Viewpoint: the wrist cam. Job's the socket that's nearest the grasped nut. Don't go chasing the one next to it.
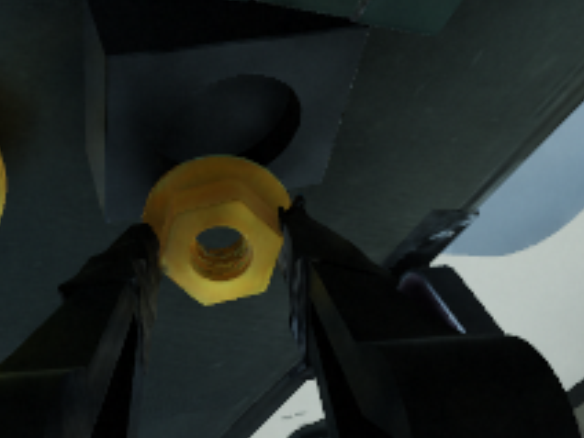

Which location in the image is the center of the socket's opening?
[229, 133]
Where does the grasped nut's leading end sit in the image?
[218, 222]
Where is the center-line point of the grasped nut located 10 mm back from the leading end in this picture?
[220, 247]
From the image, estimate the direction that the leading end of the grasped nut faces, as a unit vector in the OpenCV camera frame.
[-0.01, -0.35, 0.94]
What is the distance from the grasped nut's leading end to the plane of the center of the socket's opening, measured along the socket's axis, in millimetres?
15.0 mm
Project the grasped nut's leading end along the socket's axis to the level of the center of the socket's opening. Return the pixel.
[198, 173]
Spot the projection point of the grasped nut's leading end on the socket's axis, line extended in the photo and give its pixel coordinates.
[252, 182]
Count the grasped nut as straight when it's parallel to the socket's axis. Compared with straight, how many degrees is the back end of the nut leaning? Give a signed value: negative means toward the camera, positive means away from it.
-26°
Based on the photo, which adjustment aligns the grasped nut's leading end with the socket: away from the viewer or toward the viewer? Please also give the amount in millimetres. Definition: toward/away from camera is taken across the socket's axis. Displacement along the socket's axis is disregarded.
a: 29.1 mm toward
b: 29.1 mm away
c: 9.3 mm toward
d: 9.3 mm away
c
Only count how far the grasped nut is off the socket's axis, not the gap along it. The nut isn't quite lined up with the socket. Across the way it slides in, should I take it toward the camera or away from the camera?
toward
